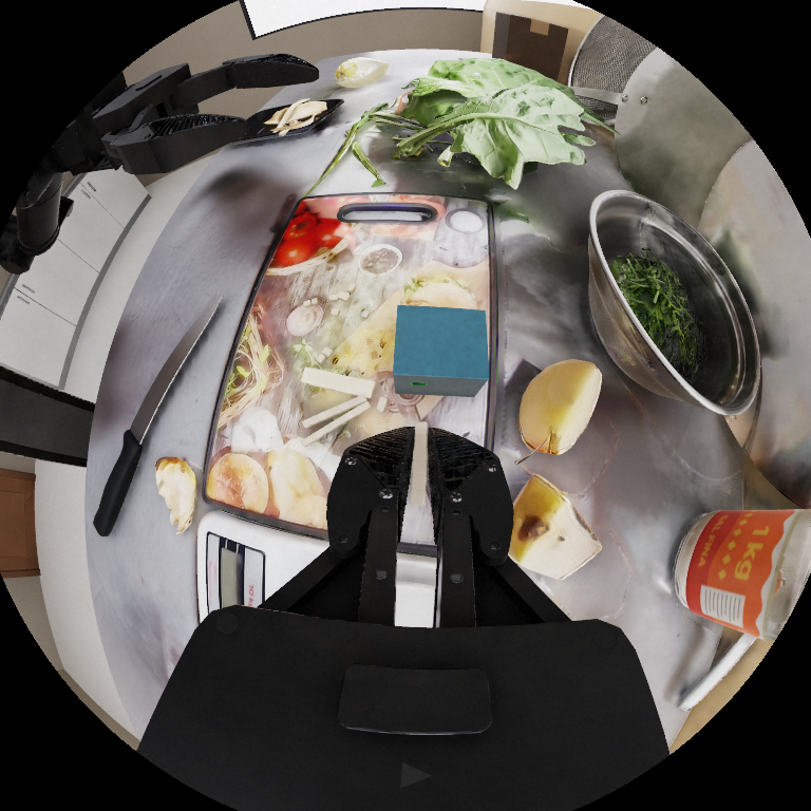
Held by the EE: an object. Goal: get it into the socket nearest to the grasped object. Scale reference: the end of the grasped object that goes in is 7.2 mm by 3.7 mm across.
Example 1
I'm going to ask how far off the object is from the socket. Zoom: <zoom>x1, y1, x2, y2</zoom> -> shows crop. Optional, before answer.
<zoom>340, 370, 480, 510</zoom>
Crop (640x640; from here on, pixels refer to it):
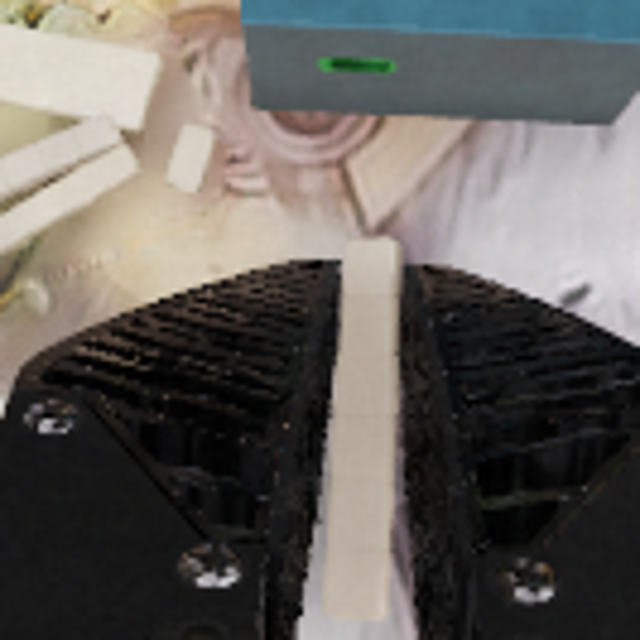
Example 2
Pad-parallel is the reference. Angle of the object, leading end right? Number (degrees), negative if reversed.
0
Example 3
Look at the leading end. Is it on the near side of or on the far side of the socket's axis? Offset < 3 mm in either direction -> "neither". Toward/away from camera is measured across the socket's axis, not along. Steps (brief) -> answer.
Leading end at (374,240), socket at (357,65)
Gap along the axis ≈ 22.5 mm
Pushed straight in, it lands at (380,65)
Its miss has a component of 0.9 px to the near side
Scale that way ≈ 2.44 px/mm
Offset = 0.9 / 2.44 = 0.4 mm
=> neither
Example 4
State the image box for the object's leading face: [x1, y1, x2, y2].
[344, 236, 403, 243]
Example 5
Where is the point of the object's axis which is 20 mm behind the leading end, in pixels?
(366,403)
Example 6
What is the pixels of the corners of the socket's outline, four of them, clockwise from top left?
(326,58), (389,61), (387,72), (326,69)
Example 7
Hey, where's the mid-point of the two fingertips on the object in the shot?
(370,294)
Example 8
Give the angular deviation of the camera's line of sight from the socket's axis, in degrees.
72
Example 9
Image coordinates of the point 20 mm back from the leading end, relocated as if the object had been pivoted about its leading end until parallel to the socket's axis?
(367,403)
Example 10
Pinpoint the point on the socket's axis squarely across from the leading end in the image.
(351,240)
